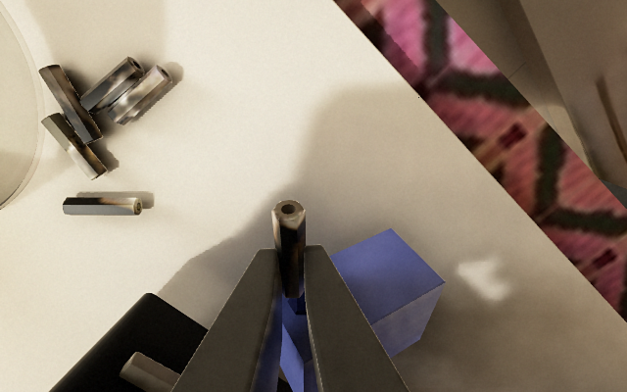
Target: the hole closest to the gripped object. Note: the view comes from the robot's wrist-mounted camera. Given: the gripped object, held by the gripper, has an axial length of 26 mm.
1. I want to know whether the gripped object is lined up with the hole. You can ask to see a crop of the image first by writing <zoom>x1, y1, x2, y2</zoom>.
<zoom>210, 180, 370, 340</zoom>
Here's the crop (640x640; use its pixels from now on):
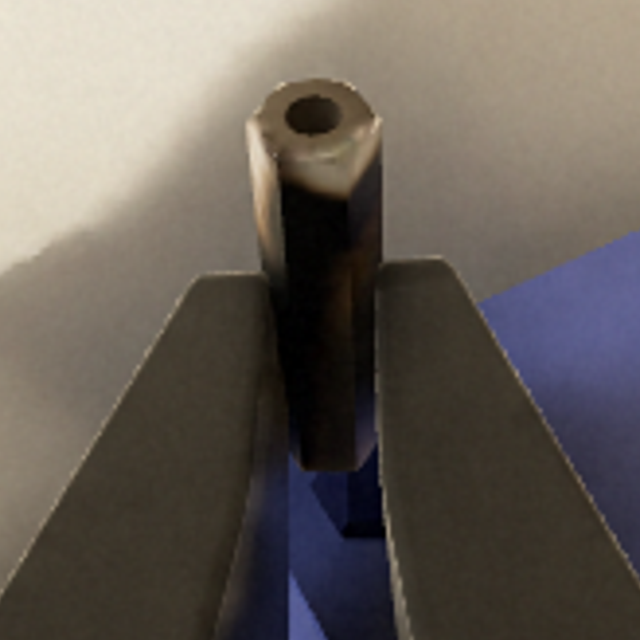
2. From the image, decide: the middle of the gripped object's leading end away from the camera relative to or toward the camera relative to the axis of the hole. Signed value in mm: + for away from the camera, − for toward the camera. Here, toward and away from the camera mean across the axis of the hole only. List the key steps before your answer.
Leading end at x=331, y=434, hole at x=379, y=483
Gap along the axis ≈ 2.7 mm
Pushed straight in, it lands at x=332, y=460
Its miss has a component of 25.3 px away from the camera
Scale that way ≈ 14.68 px/mm
Offset = 25.3 / 14.68 = 1.7 mm
Answer: 1.7
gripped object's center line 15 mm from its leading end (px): x=322, y=269
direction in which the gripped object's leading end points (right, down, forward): [-0.01, 0.75, 0.66]
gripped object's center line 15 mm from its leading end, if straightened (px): x=324, y=269
